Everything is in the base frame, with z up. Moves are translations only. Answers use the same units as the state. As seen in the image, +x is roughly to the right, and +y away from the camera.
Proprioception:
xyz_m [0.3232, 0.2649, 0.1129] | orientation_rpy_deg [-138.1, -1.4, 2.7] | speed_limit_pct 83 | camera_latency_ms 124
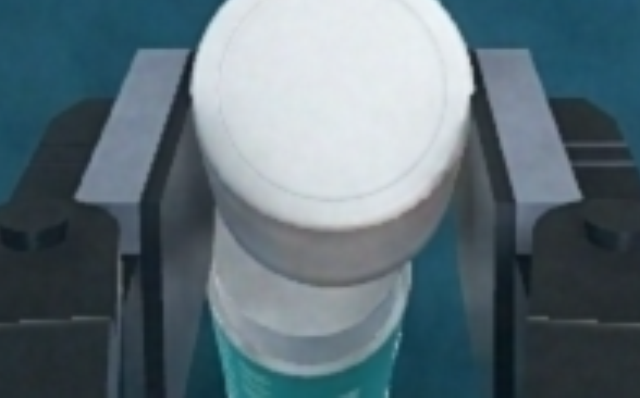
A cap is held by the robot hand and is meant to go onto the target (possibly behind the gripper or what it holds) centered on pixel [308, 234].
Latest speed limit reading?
83%

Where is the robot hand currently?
[0.3232, 0.2649, 0.1129]

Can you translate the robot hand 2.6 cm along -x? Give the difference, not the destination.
[-0.0260, 0.0000, 0.0000]
